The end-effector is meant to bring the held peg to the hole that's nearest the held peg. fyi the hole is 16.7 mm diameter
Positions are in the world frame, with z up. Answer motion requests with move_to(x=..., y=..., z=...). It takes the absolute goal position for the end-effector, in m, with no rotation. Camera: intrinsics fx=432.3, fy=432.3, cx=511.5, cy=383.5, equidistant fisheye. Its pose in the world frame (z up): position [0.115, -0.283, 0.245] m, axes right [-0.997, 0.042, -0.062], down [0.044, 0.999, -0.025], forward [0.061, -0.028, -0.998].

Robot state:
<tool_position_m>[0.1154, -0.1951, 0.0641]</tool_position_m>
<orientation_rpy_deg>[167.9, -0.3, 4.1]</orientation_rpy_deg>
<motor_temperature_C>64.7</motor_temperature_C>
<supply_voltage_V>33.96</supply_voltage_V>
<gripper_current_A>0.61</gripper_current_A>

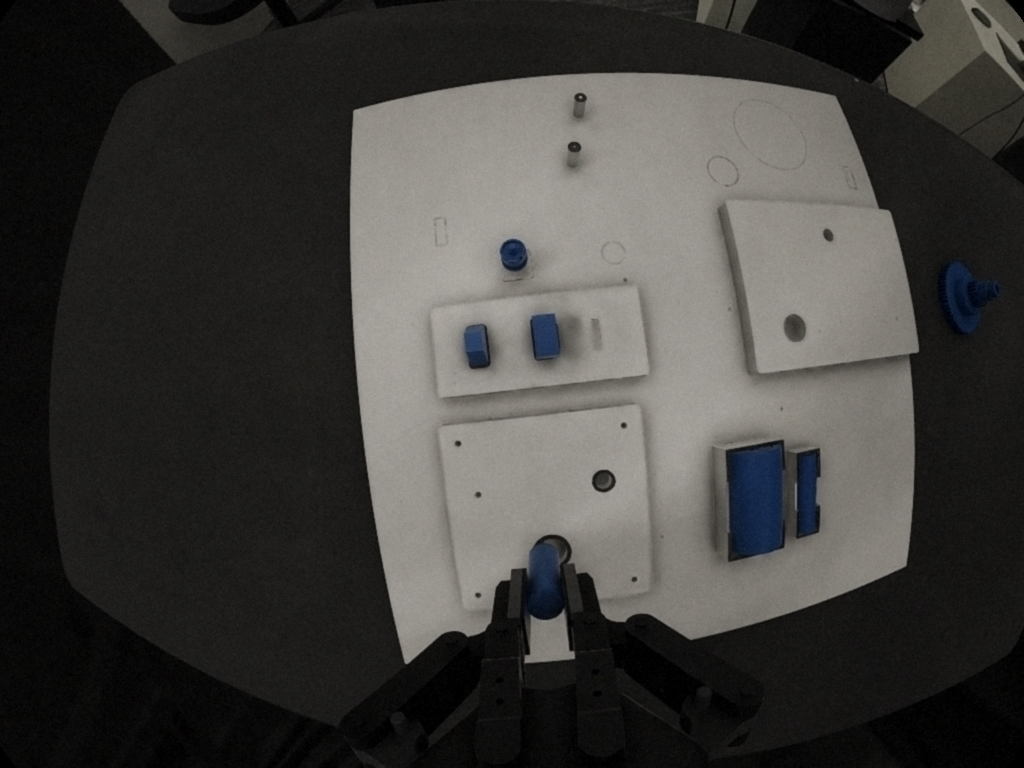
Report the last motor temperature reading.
64.7 C

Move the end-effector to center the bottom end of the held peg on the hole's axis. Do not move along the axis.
move_to(x=0.1107, y=-0.1923, z=0.0641)
